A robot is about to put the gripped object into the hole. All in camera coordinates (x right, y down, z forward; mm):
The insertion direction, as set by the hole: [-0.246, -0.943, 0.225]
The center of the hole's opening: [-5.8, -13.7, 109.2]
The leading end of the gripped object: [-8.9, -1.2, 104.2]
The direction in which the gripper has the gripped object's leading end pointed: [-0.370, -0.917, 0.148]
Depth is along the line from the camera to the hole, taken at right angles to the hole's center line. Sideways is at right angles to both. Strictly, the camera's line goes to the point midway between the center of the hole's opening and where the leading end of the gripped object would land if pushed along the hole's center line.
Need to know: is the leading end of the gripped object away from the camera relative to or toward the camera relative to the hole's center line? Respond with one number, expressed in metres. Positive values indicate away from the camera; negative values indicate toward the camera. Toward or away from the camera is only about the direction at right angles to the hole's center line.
-0.0020
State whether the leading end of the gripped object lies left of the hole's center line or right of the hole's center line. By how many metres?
Left, 0.0063 m
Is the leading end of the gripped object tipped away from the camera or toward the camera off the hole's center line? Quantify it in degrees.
Toward, 4°
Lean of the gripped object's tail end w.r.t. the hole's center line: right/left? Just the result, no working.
Right
